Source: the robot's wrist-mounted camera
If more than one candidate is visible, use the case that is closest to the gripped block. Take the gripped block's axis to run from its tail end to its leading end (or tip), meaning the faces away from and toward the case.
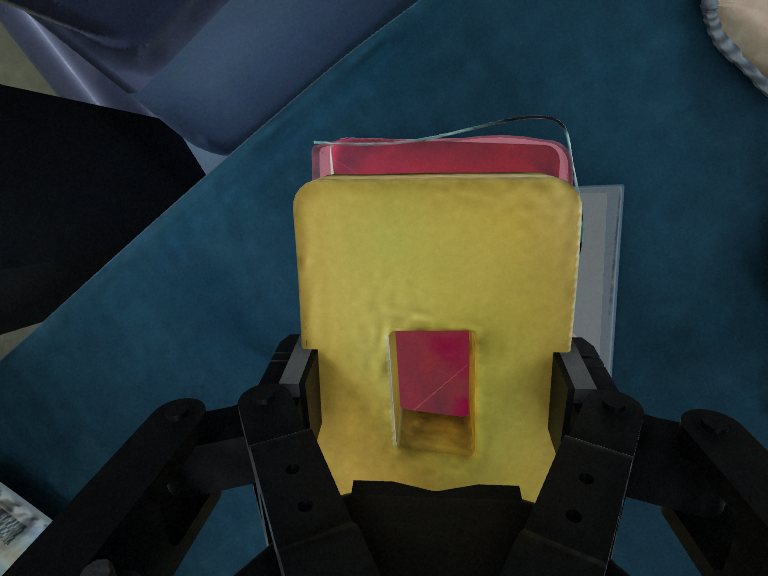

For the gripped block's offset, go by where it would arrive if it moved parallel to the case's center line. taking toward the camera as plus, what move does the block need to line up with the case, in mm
+5.2 mm

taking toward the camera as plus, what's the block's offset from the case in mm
-5.2 mm

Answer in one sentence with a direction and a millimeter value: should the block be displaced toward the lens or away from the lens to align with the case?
It should be displaced 5.2 mm toward the lens.

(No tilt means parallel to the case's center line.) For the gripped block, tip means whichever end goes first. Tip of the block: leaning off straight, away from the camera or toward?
Toward

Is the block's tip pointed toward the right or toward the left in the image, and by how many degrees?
Toward the left, 7°

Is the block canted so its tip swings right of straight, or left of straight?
Left
